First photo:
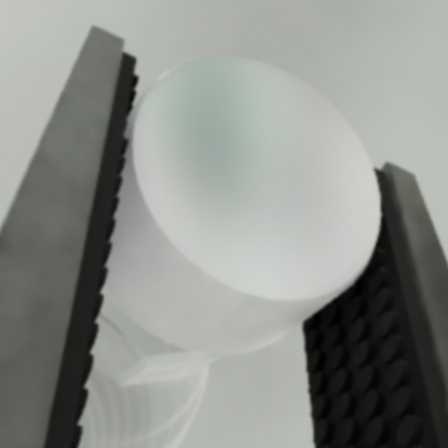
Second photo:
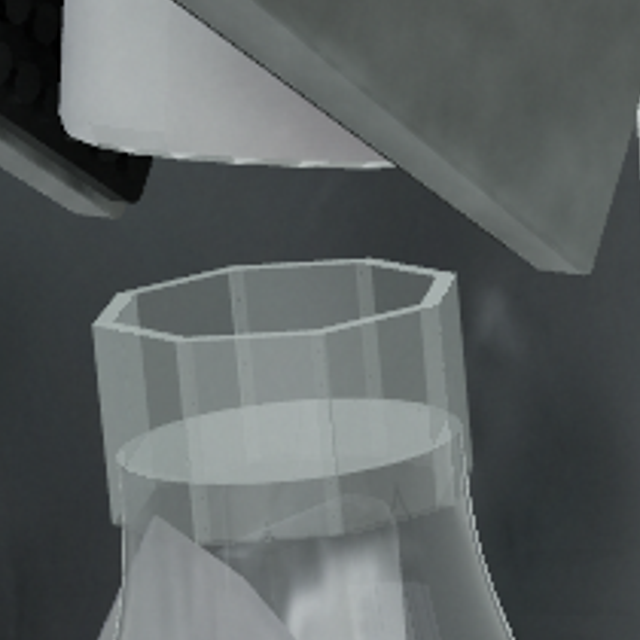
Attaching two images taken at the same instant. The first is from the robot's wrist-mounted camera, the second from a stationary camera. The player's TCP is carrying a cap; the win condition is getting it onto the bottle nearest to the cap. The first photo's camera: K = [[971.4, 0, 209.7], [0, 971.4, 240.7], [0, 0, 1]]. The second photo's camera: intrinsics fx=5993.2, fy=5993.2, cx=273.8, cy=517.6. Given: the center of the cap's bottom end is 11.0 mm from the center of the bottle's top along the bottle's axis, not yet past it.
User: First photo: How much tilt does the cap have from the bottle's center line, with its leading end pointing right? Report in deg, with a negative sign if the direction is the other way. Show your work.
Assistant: Leading end at [200, 239]
10 mm back along its center line: [232, 205]
If it were straight, that would be at [225, 214]
The difference has a component of 6.9 px right
At about 7.71 px/mm, that's 6.9 / 7.71 = 0.9 mm
Its back end leans asin(0.9 / 10) = 5° that way, so its leading end points left
Final answer: -5
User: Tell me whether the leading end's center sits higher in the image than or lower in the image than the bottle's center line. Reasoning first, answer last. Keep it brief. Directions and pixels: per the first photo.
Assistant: Leading end at [200, 239], bottle at [167, 272]
Gap along the axis ≈ 11.0 mm
Pushed straight on, it lands at [175, 263]
Its miss has a component of 9.0 px toward the top of the picture
Scale that way ≈ 6.75 px/mm
Offset = 9.0 / 6.75 = 1.3 mm
Final answer: Higher
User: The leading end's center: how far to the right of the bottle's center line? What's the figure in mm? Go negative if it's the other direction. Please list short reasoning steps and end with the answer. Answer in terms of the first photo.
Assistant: Leading end at [200, 239], bottle at [167, 272]
Gap along the axis ≈ 11.0 mm
Pushed straight on, it lands at [175, 263]
Its miss has a component of 7.6 px right
Scale that way ≈ 6.81 px/mm
Offset = 7.6 / 6.81 = 1.1 mm
Final answer: +1.1
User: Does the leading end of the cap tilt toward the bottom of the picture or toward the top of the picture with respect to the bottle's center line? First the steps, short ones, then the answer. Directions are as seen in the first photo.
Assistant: Leading end at [200, 239]
10 mm back along its center line: [232, 205]
If it were straight, that would be at [225, 214]
The difference has a component of 10.4 px toward the top of the picture
At about 7.61 px/mm, that's 10.4 / 7.61 = 1.4 mm
Its back end leans asin(1.4 / 10) = 8° that way, so its leading end points toward the bottom of the picture
Final answer: Down
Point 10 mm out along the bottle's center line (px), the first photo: [189, 250]
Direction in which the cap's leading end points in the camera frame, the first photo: [-0.41, 0.42, 0.81]
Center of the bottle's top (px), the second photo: [273, 298]
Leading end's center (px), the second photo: [281, 149]
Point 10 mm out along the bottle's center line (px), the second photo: [262, 166]
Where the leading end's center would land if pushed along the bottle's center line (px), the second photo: [293, 294]
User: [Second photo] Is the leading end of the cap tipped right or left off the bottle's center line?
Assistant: Left
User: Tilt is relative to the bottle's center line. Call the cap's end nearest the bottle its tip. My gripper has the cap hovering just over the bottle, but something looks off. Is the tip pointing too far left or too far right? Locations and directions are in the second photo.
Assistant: Too far left.
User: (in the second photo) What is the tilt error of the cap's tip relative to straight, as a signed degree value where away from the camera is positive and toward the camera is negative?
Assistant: -6°
